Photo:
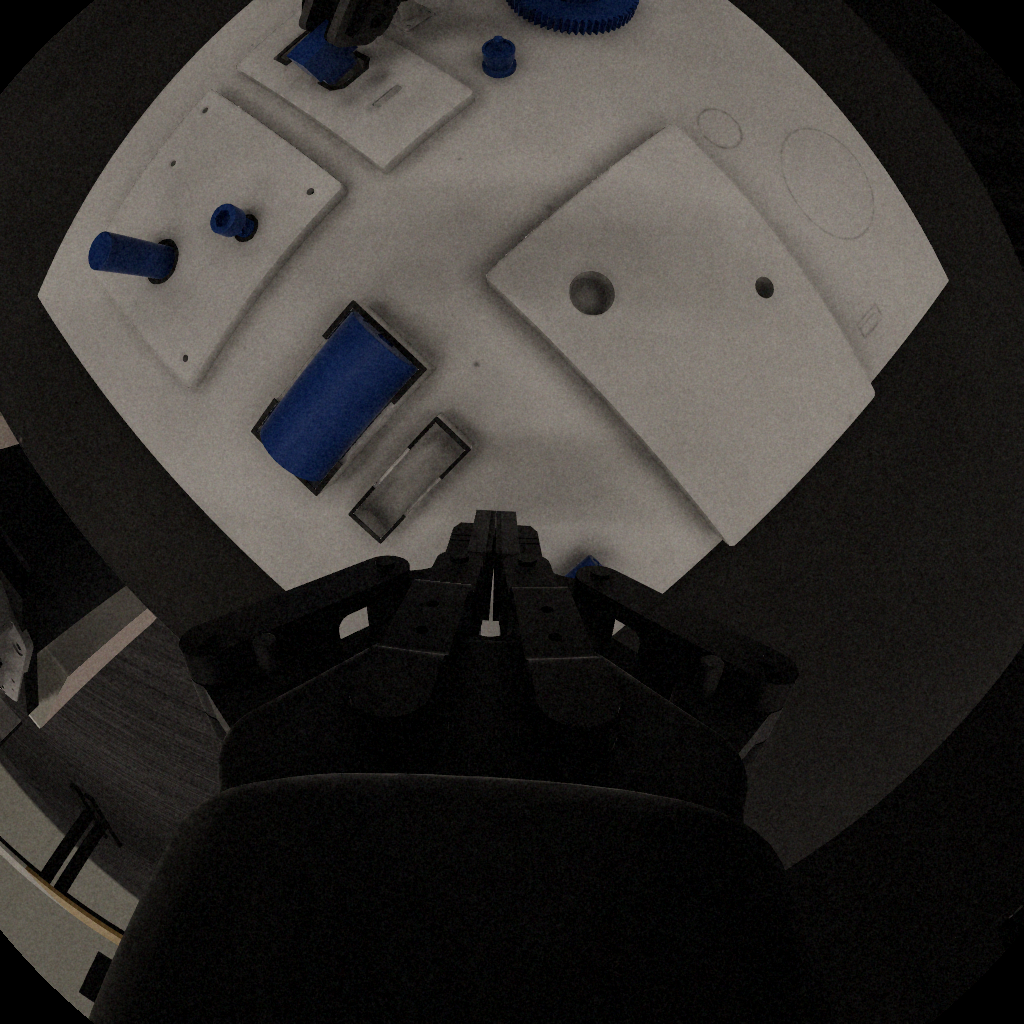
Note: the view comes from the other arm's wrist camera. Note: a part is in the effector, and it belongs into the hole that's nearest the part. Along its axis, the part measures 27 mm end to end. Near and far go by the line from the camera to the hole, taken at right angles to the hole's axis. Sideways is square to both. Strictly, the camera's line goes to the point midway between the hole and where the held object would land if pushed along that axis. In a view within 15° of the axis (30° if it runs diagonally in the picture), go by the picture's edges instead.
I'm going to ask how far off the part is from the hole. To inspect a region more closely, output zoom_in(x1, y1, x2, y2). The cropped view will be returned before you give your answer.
zoom_in(290, 0, 390, 100)
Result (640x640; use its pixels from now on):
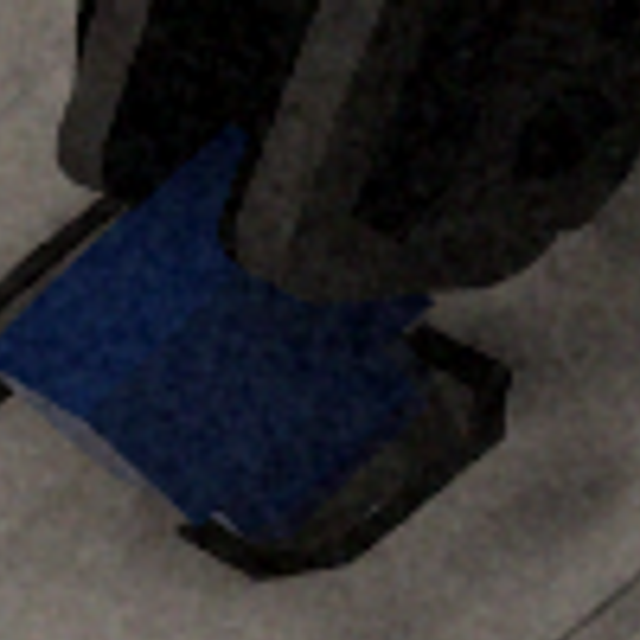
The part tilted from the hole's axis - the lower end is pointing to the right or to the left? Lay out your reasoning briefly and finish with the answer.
Lower end at (325, 448)
20 mm back along its center line: (198, 314)
If it were straight, that would be at (228, 291)
The difference has a component of 37.4 px to the left
At about 16.59 px/mm, that's 37.4 / 16.59 = 2.3 mm
Its back end leans asin(2.3 / 20) = 7° that way, so its lower end points to the right
=> right
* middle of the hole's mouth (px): (359, 460)
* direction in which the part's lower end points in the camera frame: [0.08, -0.38, 0.92]
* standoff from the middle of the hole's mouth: 4.0 mm
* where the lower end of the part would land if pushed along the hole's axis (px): (343, 477)
